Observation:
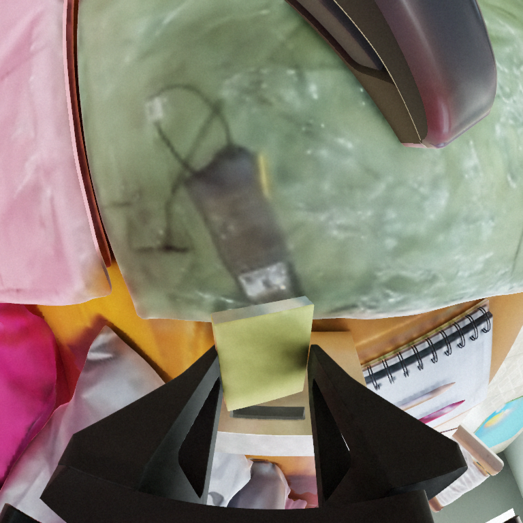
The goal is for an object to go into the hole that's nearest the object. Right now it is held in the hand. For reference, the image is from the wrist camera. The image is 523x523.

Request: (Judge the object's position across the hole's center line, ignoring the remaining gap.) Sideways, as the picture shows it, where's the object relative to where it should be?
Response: Too far left
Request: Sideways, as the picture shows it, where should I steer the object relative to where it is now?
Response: Further right
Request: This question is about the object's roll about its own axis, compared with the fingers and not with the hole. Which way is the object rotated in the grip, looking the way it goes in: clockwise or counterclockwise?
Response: counterclockwise
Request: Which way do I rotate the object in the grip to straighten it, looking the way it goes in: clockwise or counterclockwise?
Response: clockwise
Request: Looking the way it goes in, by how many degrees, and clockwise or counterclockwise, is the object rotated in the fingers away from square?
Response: It's rotated 21° counterclockwise away from square.
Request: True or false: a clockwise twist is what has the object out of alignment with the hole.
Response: False
